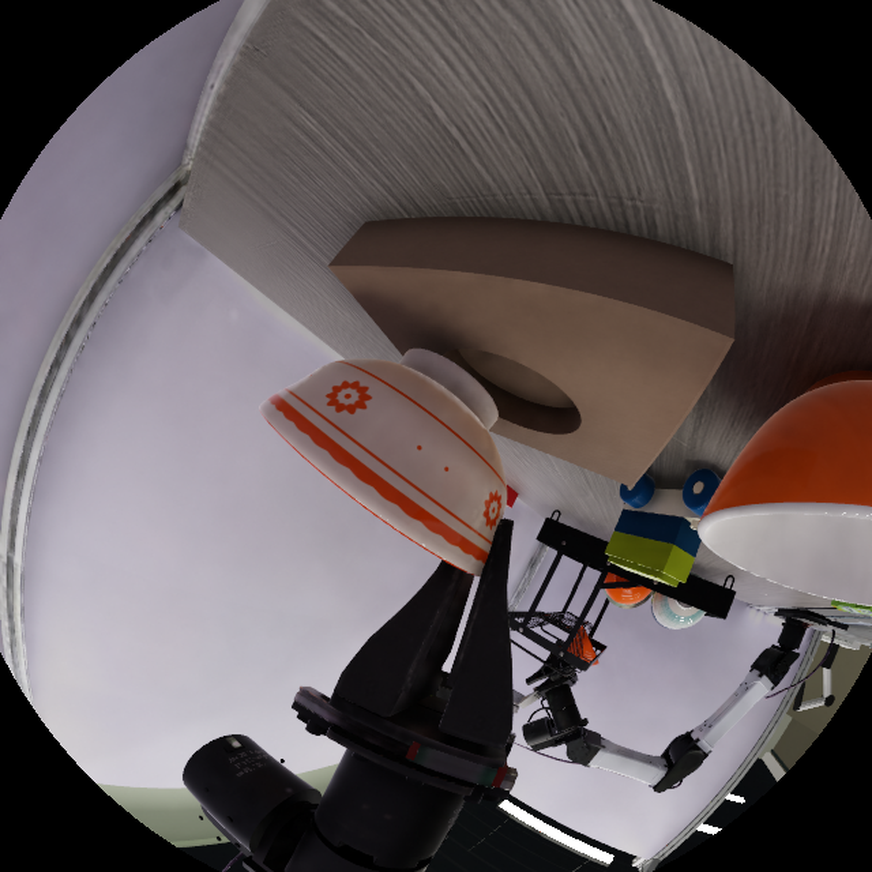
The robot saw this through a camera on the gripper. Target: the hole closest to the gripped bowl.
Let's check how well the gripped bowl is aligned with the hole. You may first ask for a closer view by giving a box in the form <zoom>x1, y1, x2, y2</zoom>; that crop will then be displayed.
<zoom>280, 200, 670, 590</zoom>
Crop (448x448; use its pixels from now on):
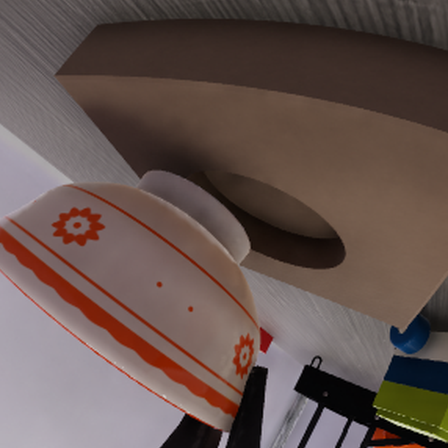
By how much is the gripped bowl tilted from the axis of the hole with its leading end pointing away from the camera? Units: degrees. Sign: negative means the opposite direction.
2.2
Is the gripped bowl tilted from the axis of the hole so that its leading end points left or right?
right
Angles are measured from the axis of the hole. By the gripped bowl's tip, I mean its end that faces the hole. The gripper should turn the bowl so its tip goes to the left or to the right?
So the tip goes to the left.
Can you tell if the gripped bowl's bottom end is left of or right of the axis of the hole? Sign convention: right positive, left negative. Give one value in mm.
-25.2
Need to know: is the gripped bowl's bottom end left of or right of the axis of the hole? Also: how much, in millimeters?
left, 25.2 mm
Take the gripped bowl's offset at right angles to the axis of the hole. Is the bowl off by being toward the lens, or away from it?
Toward the lens, 3.1 mm.
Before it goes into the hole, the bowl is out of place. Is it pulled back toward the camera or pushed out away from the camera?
Pulled back
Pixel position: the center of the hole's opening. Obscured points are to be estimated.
(261, 225)
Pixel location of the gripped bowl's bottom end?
(196, 213)
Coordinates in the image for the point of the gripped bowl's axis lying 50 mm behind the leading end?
(118, 317)
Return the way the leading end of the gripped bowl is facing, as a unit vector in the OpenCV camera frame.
[0.58, -0.79, 0.19]
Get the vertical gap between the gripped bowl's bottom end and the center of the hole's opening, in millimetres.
9.4 mm
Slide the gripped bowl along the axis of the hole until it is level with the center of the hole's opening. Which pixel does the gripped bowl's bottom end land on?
(207, 194)
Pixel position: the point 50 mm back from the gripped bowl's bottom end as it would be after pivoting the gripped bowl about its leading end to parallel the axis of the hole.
(134, 328)
